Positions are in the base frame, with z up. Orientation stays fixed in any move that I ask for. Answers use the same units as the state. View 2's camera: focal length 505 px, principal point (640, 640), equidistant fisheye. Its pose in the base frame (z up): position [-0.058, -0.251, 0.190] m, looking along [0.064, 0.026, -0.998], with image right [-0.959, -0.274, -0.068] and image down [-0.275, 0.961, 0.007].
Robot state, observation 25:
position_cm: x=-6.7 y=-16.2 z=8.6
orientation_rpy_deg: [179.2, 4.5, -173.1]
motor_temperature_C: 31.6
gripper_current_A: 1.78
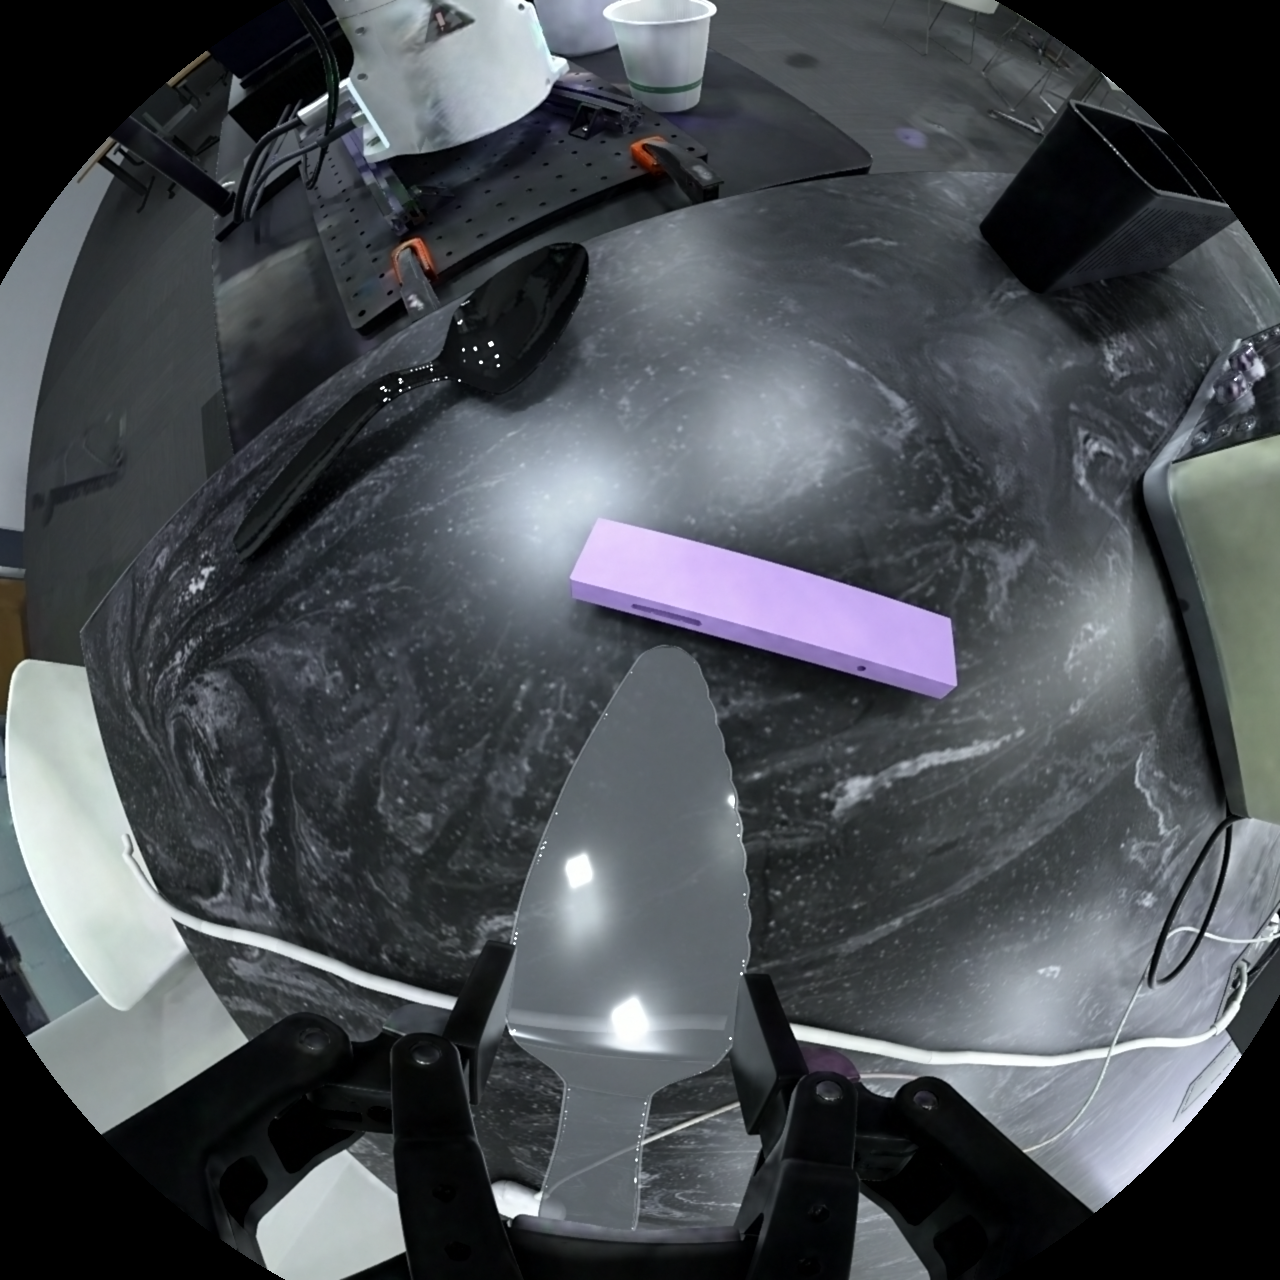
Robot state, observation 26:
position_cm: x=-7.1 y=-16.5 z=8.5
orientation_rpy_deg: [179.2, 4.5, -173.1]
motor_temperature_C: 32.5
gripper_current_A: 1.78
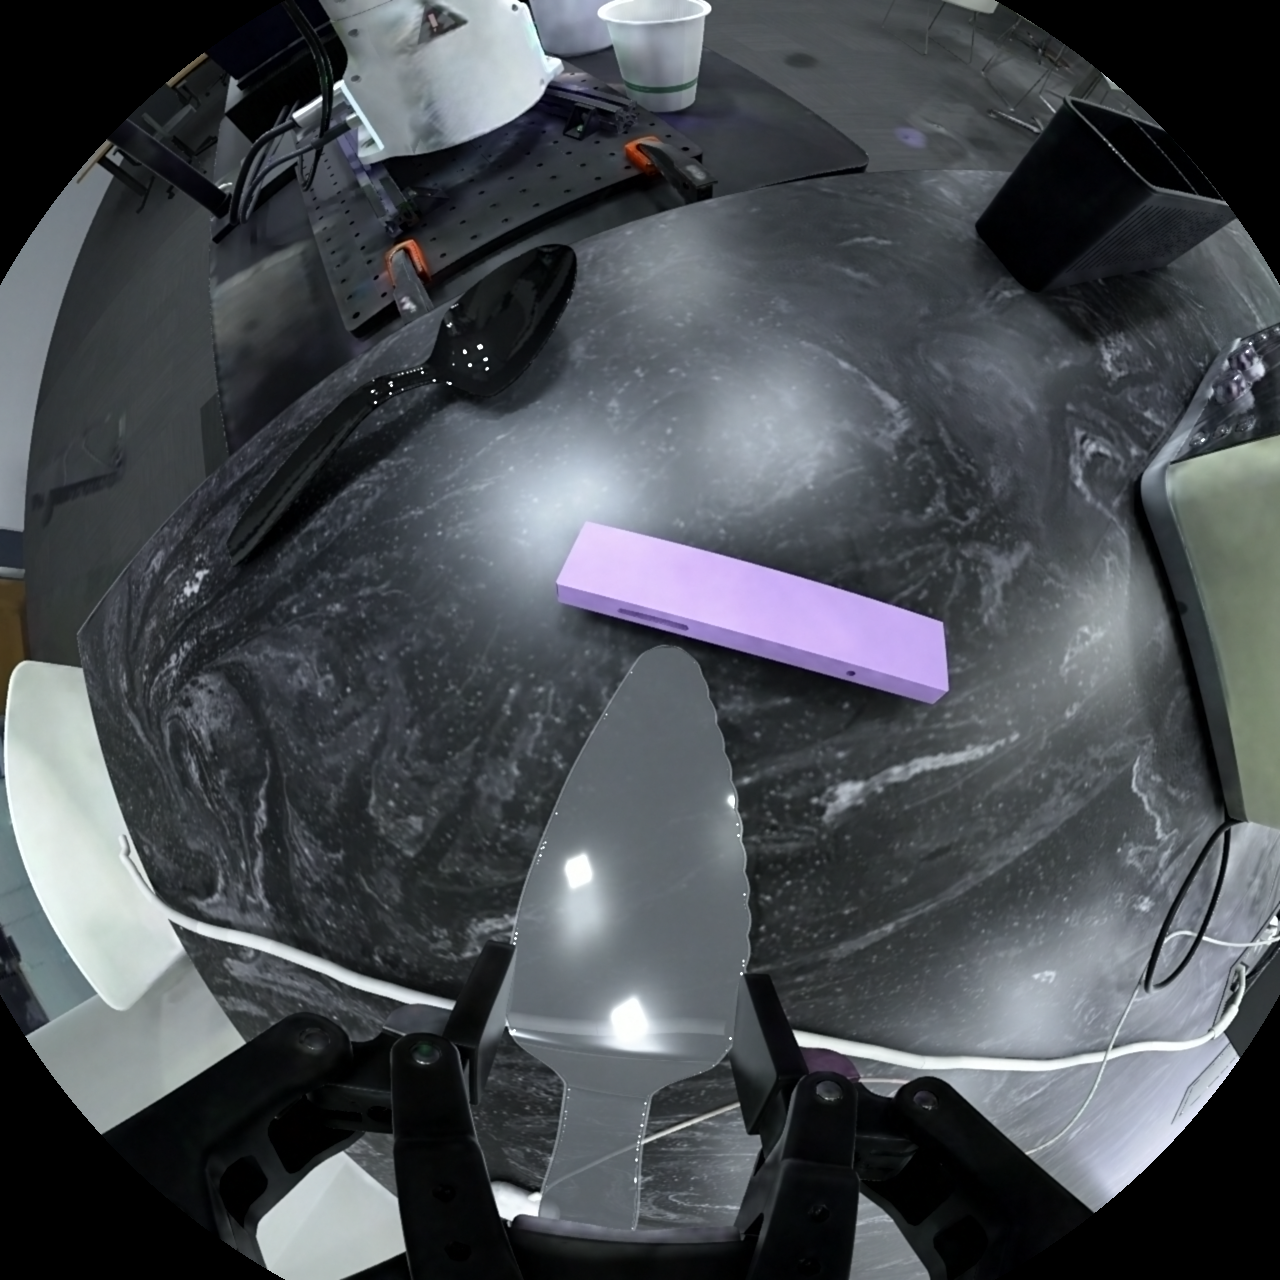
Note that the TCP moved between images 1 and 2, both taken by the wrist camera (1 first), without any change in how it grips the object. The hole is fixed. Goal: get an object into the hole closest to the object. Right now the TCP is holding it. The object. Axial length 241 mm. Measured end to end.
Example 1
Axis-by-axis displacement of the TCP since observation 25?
x=-0.4 y=-0.3 z=-0.1

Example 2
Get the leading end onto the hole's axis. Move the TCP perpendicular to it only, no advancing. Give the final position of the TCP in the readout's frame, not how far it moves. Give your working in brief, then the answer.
Now at x=-7.1 y=-16.5 z=8.5
Move by x=0.8 y=-0.1 z=0.2
x: -7.1 + 0.8 = -6.3
y: -16.5 - 0.1 = -16.6
z: 8.5 + 0.2 = 8.7
Answer: x=-6.3 y=-16.6 z=8.7
